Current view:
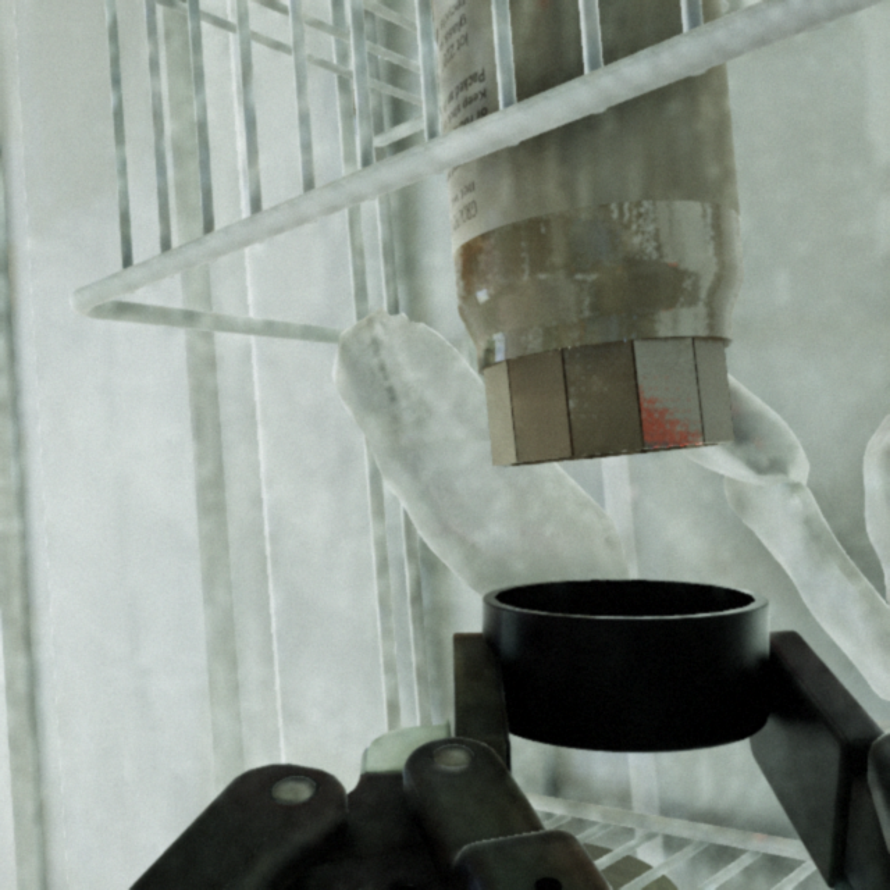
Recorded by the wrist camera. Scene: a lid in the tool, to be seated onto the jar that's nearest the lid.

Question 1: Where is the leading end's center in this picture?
(622, 596)
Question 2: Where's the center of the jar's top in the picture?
(612, 455)
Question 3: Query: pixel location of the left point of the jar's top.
(493, 466)
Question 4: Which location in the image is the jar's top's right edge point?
(736, 443)
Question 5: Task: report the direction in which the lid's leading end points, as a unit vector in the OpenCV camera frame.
[-0.02, -1.00, 0.01]
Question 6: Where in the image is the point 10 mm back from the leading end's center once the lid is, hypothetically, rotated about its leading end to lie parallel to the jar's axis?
(628, 659)
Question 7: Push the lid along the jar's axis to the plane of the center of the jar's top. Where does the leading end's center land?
(608, 455)
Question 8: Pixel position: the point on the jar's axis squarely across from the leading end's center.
(626, 593)
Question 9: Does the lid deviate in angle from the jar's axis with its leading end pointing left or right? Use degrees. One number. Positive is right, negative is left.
5
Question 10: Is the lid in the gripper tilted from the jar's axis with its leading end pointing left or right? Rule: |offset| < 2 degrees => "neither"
Right
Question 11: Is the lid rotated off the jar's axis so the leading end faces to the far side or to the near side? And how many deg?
Near side, 1 degree
